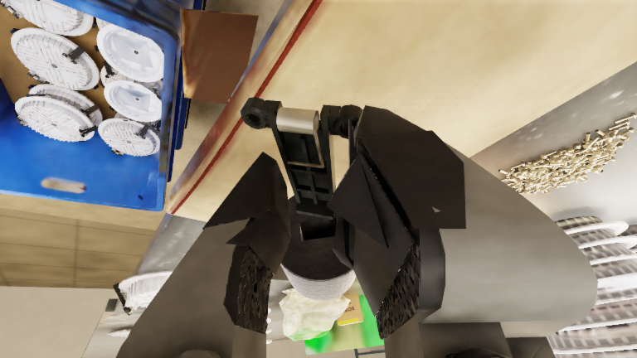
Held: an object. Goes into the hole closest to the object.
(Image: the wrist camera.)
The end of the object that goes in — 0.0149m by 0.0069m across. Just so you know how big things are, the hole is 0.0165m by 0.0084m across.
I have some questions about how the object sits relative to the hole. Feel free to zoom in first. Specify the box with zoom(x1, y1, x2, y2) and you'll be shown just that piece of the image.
zoom(280, 120, 450, 290)
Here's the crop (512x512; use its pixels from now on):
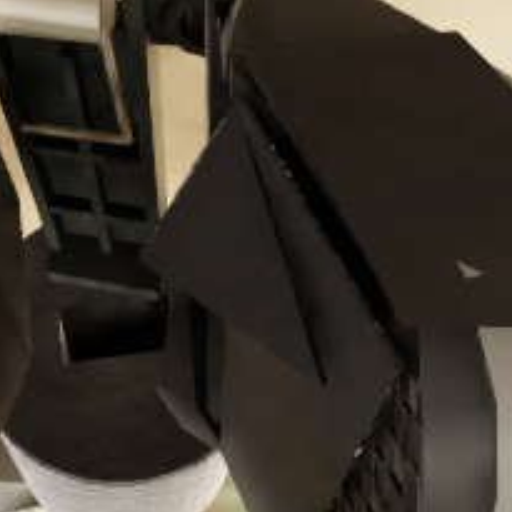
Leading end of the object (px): (109, 266)
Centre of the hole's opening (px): (118, 327)
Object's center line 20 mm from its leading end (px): (92, 182)
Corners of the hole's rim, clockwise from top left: (58, 307), (170, 292), (181, 347), (63, 363)
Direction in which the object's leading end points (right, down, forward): [0.09, 0.56, 0.82]
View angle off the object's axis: 28°
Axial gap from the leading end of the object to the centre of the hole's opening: 12 mm
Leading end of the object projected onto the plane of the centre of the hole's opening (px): (112, 305)
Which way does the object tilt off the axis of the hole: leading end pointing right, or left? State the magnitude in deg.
4° right
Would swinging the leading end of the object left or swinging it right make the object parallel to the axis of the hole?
Left
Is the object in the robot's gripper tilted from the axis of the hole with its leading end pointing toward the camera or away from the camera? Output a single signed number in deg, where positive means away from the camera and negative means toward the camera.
1
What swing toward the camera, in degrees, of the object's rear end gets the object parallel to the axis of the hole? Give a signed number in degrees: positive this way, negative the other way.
-1
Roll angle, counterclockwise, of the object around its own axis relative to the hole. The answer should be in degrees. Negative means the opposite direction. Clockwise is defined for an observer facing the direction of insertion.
-21
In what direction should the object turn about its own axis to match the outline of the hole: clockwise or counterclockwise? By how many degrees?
21° counterclockwise
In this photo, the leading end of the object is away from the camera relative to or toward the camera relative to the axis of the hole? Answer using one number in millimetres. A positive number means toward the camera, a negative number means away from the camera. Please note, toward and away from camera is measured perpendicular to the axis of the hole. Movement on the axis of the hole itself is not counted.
-3
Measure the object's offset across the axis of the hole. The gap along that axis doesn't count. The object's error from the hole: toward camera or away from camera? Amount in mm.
Away from camera, 3 mm.
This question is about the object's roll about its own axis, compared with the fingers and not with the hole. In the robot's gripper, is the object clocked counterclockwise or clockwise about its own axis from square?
Clockwise
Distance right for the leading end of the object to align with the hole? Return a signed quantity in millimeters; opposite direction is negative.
1
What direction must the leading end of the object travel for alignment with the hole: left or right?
Right
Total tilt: 4°
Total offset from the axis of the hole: 3 mm
